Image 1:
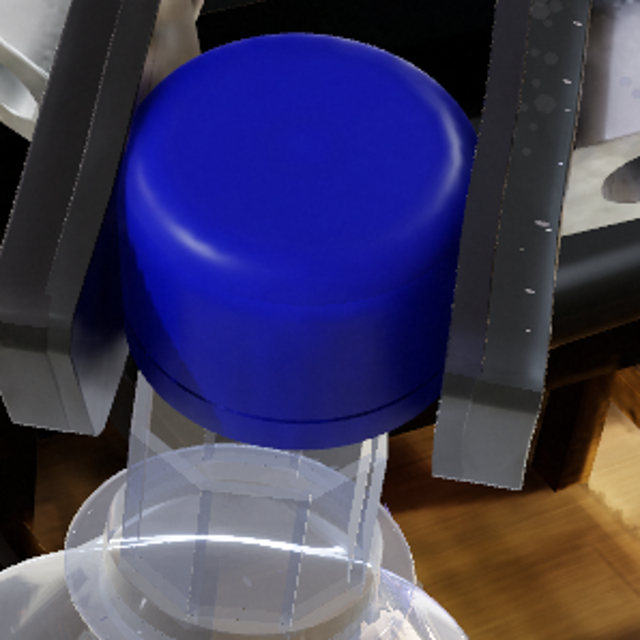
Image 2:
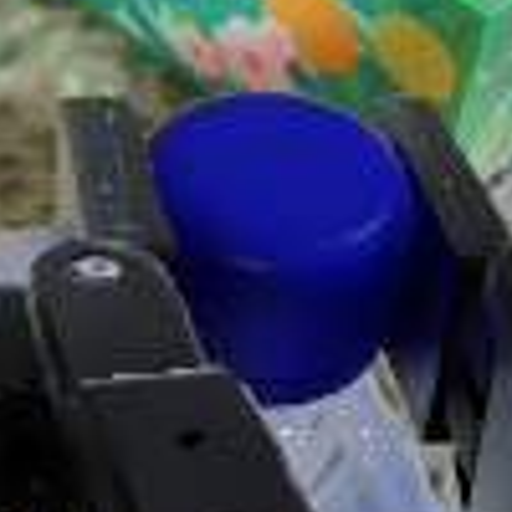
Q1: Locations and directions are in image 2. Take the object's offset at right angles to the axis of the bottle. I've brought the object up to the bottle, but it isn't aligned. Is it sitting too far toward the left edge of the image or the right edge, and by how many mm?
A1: The left edge, 1.9 mm
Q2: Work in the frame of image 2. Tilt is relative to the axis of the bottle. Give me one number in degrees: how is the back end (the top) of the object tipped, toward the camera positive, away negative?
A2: -14°
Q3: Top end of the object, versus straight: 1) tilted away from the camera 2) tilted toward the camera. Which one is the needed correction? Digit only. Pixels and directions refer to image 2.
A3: 2
